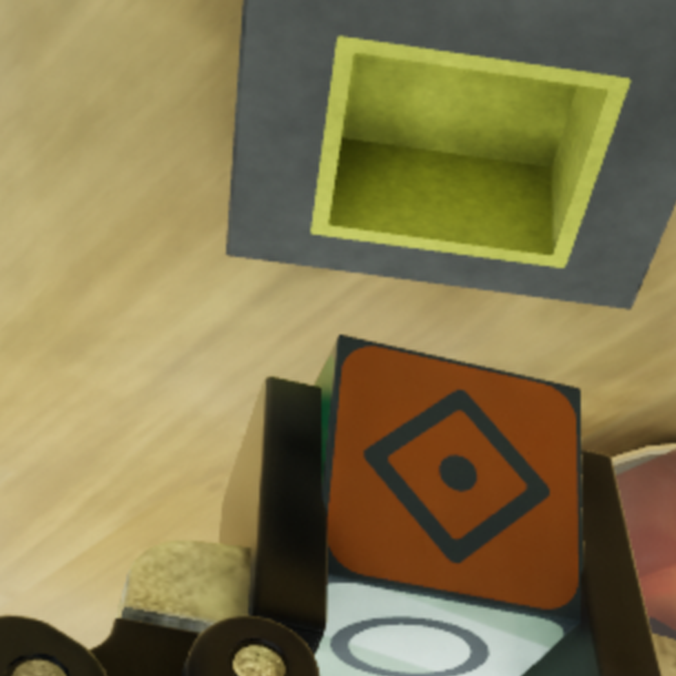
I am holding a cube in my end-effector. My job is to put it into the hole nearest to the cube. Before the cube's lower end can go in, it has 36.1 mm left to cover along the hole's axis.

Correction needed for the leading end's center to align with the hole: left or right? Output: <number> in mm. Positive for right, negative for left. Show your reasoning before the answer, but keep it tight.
Leading end at (422, 422), hole at (460, 161)
Gap along the axis ≈ 36.1 mm
Pushed straight in, it lands at (435, 204)
Its miss has a component of 22.8 px left
Scale that way ≈ 7.45 px/mm
Offset = 22.8 / 7.45 = 3.1 mm
Answer: 3.1

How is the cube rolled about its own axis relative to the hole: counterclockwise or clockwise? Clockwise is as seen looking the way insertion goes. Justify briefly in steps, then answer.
Across its leading end, its midline runs from (306, 397) to (534, 445)
Matched to the hole, that would run from (302, 407) to (540, 436)
So it's rolled about 10° clockwise
Answer: clockwise

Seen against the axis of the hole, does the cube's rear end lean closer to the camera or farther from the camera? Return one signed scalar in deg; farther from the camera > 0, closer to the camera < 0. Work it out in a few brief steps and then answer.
If it were straight, the cube would be seen about 55° from end-on
It's seen about 59° from end-on
Its rear end leans 59 - 55 = 4° farther from the camera, so its leading end points closer to the camera
Answer: 4

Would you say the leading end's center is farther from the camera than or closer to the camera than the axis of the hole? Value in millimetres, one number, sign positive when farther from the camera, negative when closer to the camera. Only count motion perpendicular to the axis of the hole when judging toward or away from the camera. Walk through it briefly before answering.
Leading end at (422, 422), hole at (460, 161)
Gap along the axis ≈ 36.1 mm
Pushed straight in, it lands at (435, 204)
Its miss has a component of 44.0 px farther from the camera
Scale that way ≈ 5.2 px/mm
Offset = 44.0 / 5.2 = 8.5 mm
Answer: 8.5
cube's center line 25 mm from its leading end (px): (411, 614)
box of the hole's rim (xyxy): [328, 52, 608, 255]
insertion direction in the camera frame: [0.06, -0.78, 0.62]
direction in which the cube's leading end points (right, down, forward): [0.05, -0.82, 0.57]
